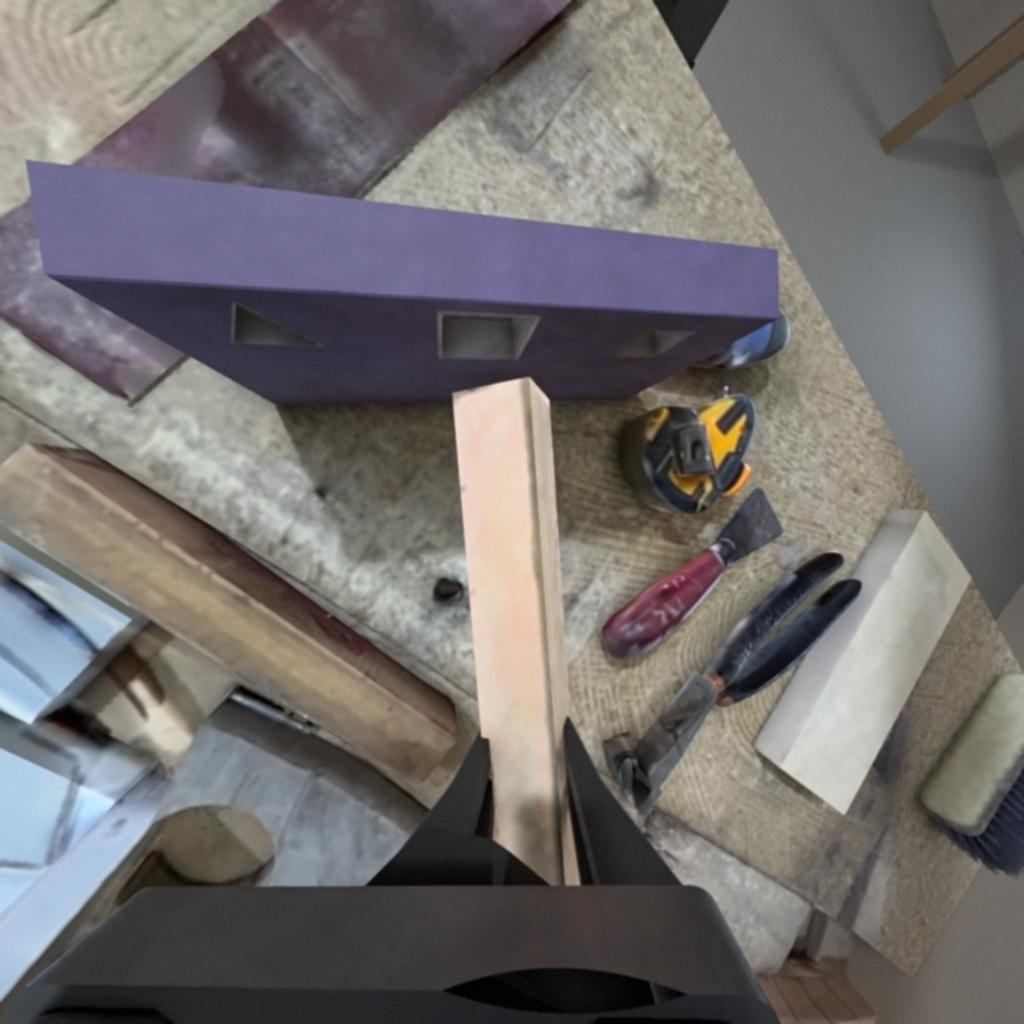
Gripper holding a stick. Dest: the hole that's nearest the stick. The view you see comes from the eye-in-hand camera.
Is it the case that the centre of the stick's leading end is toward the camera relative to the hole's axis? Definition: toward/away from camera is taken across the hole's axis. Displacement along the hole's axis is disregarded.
Yes

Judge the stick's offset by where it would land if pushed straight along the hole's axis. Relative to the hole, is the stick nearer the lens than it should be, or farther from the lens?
Nearer

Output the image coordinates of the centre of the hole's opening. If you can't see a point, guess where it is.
(484, 339)

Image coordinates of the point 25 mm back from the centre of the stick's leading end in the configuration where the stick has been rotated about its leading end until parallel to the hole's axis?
(509, 468)

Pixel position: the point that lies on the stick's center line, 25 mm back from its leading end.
(509, 468)

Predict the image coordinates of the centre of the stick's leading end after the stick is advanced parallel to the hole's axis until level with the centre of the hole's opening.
(498, 324)

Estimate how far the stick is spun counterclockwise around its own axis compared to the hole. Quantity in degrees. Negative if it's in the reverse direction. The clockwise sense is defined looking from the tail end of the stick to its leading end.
+32

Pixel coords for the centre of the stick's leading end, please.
(504, 396)

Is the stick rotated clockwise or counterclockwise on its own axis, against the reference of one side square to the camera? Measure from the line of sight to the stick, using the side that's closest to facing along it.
Counterclockwise

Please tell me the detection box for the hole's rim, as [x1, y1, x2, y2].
[441, 313, 536, 358]

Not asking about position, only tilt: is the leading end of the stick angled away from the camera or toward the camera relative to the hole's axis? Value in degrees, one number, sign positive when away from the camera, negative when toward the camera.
0

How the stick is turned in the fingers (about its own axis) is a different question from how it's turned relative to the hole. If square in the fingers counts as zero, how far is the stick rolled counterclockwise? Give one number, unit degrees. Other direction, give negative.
+17

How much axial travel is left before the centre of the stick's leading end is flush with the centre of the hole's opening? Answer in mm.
24.5 mm
